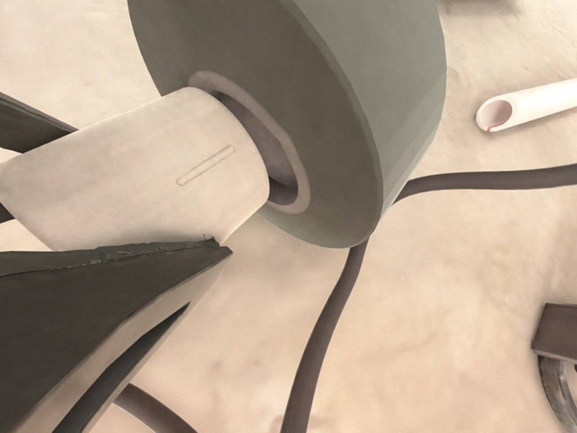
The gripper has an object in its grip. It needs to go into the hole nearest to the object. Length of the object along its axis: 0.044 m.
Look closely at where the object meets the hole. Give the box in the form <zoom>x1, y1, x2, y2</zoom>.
<zoom>0, 10, 350, 360</zoom>
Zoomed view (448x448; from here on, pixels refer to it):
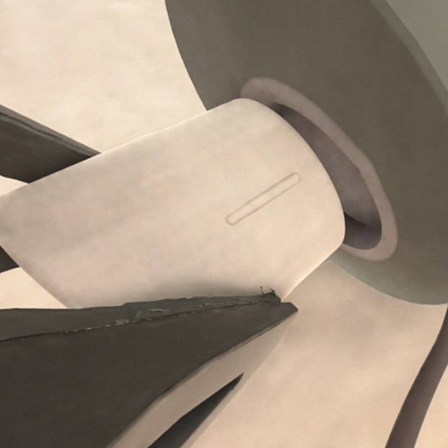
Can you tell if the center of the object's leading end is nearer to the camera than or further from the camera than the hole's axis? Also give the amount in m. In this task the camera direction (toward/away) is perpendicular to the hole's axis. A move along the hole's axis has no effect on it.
further, 0.0033 m
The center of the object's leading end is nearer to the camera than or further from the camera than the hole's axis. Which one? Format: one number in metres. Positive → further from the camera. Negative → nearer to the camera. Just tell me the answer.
0.0033
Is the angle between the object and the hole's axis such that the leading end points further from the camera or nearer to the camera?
further
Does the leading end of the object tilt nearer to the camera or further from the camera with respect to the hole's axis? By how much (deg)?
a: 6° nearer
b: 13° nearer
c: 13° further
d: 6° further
d
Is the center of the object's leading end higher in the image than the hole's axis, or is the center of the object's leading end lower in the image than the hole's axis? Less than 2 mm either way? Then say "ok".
higher
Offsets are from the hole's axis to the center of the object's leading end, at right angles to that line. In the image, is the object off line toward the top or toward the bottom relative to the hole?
Toward the top
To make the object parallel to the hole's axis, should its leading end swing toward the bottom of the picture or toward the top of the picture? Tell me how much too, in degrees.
up, 5°
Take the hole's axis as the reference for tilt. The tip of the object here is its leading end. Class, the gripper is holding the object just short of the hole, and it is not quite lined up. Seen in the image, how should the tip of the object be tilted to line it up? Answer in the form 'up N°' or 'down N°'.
up 5°
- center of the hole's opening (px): [316, 189]
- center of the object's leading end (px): [287, 185]
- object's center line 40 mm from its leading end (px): [130, 290]
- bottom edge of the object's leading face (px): [335, 248]
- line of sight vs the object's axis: 66°
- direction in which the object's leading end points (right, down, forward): [0.62, -0.64, 0.45]
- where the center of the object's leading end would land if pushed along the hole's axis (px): [299, 176]
